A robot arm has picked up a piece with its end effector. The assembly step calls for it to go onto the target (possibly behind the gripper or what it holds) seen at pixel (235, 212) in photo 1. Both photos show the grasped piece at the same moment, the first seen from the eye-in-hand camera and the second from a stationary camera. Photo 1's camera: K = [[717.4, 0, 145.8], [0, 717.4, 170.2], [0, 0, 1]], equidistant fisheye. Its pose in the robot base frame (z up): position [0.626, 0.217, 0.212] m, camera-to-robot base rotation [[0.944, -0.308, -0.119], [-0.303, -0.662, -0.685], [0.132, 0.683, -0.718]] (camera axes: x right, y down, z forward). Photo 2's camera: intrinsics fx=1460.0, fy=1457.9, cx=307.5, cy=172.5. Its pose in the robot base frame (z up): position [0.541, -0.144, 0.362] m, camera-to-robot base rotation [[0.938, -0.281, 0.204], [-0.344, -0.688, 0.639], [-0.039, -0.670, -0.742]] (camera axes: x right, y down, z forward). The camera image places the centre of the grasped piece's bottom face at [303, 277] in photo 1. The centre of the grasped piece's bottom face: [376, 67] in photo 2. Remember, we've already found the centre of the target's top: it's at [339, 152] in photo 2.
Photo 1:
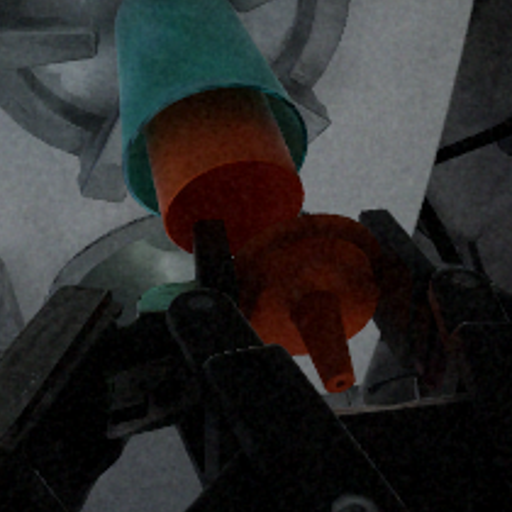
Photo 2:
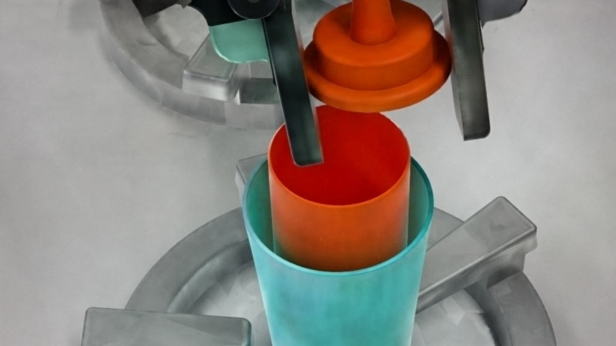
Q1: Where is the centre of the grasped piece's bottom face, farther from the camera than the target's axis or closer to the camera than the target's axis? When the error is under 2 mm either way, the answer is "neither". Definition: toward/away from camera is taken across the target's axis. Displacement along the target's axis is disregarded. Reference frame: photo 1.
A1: neither

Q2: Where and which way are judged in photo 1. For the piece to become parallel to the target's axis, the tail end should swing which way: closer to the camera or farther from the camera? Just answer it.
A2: farther

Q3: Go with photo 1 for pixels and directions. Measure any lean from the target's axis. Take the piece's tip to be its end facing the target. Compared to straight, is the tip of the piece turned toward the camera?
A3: No
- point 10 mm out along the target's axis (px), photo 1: [244, 243]
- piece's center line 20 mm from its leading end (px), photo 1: [327, 345]
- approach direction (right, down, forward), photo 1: [-0.13, -0.68, 0.72]
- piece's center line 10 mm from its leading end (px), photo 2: [373, 32]
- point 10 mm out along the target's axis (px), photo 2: [338, 124]
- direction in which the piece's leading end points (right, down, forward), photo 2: [0.10, 0.77, 0.63]
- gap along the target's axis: 24.5 mm
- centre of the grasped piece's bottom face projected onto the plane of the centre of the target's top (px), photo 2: [376, 139]
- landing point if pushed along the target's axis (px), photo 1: [275, 197]

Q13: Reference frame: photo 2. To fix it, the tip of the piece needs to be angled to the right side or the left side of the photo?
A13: It needs to be angled to the left side.

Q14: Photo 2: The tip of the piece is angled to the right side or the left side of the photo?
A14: It is angled to the right side.
